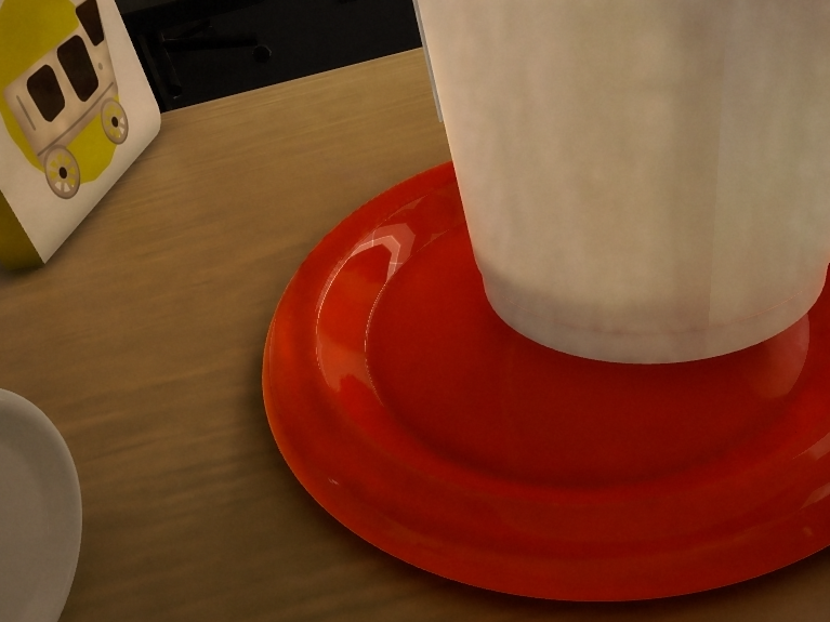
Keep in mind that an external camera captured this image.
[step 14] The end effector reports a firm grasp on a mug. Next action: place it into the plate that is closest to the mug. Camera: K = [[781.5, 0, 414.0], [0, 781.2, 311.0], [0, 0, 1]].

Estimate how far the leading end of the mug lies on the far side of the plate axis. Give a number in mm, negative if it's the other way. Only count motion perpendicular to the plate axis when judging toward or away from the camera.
-2
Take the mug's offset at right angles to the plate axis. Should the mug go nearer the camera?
No
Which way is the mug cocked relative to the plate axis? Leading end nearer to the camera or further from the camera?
Nearer
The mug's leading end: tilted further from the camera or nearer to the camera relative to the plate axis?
Nearer
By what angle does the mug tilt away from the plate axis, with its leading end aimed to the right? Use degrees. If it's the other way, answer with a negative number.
+0.5
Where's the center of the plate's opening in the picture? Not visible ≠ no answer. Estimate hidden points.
x=572, y=280
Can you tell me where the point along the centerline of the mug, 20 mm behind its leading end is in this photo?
x=643, y=172
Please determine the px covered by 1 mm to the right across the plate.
4.9
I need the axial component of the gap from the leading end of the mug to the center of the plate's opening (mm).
5
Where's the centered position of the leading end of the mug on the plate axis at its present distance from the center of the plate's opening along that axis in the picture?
x=571, y=259
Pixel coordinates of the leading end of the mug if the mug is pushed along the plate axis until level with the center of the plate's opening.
x=644, y=284
